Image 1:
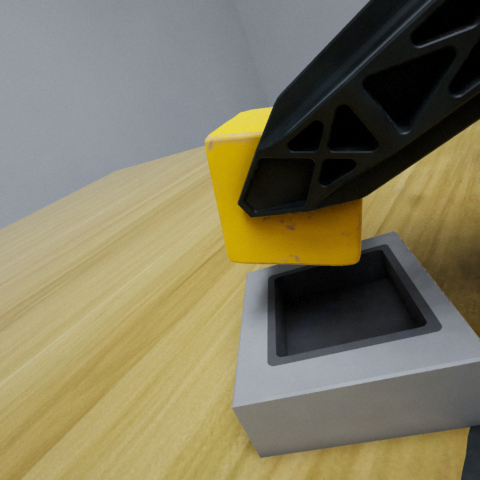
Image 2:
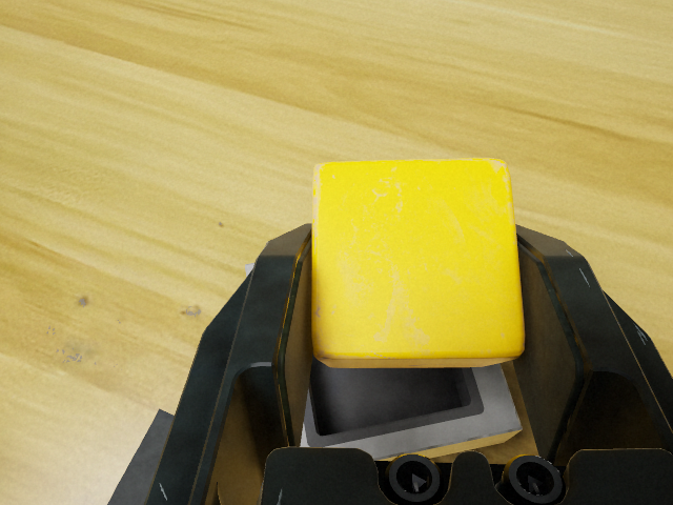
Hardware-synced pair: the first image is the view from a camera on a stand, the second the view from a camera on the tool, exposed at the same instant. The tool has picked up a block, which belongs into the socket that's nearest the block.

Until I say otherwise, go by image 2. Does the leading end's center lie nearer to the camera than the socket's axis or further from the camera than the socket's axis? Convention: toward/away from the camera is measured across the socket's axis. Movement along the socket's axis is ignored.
further

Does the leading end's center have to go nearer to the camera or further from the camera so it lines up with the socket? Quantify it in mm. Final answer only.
8.0 mm nearer

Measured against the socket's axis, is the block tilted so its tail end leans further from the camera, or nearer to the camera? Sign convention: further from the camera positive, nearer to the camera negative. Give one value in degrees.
-13

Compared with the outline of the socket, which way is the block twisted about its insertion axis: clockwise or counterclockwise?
It's twisted clockwise.

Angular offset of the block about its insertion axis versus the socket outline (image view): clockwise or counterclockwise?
clockwise

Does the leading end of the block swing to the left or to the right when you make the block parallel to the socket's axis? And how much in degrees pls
1° right
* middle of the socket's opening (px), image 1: (335, 296)
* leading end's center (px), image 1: (297, 234)
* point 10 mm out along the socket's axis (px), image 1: (328, 274)
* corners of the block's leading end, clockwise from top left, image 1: (255, 211), (356, 208), (361, 268), (227, 265)
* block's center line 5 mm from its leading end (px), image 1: (296, 221)
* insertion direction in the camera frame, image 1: [0.36, 0.84, 0.40]
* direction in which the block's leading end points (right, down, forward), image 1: [0.15, 0.87, 0.48]
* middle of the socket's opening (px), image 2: (377, 345)
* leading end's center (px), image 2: (402, 290)
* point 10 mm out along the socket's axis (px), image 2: (377, 334)
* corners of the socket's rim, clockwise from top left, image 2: (292, 292), (429, 265), (472, 404), (316, 437)
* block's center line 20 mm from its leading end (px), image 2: (407, 275)
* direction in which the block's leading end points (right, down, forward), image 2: [0.06, 0.25, 0.97]
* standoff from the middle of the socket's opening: 23.9 mm
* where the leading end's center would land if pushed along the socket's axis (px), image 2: (398, 322)
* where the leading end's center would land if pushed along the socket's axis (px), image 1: (316, 288)

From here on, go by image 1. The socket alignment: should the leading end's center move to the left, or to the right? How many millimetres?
5.5 mm right

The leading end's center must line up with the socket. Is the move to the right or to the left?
right

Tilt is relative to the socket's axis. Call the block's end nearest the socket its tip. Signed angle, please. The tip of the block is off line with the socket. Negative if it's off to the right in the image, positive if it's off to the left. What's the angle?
13°
